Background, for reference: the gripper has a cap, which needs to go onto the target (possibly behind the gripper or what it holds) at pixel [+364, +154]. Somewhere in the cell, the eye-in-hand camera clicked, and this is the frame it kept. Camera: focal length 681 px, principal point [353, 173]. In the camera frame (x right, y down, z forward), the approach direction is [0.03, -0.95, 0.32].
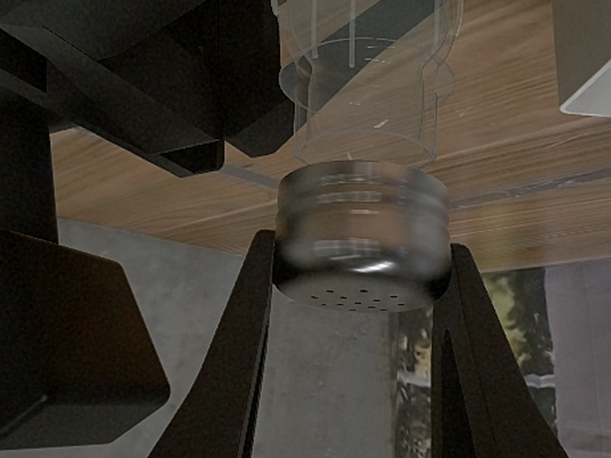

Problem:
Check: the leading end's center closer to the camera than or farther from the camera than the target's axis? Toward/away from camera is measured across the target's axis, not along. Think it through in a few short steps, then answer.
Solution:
Leading end at [363, 194], target at [364, 154]
Gap along the axis ≈ 10.4 mm
Pushed straight on, it lands at [365, 145]
Its miss has a component of 9.4 px closer to the camera
Scale that way ≈ 1.72 px/mm
Offset = 9.4 / 1.72 = 5.5 mm
So: closer
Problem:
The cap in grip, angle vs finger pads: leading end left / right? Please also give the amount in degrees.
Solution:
0°
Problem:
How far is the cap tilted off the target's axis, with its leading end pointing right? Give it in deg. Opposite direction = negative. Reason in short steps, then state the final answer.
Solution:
Leading end at [363, 194]
20 mm back along its center line: [358, 296]
If it were straight, that would be at [361, 297]
The difference has a component of 2.6 px left
At about 5.41 px/mm, that's 2.6 / 5.41 = 0.5 mm
Its back end leans asin(0.5 / 20) = 1° that way, so its leading end points right
So: 1
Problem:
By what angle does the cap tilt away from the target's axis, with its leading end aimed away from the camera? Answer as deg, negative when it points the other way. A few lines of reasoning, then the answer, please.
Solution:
If it were straight, the cap would be seen about 73° from end-on
It's seen about 69° from end-on
Its back end leans 73 - 69 = 4° closer to the camera, so its leading end points farther from the camera
So: 4
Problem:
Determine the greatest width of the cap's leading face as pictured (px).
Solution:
172 px
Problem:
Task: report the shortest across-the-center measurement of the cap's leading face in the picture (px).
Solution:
63 px
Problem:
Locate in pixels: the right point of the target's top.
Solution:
[437, 156]
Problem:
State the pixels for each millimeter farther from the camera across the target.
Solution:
1.7
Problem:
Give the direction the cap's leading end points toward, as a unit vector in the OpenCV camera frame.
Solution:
[0.06, -0.92, 0.39]
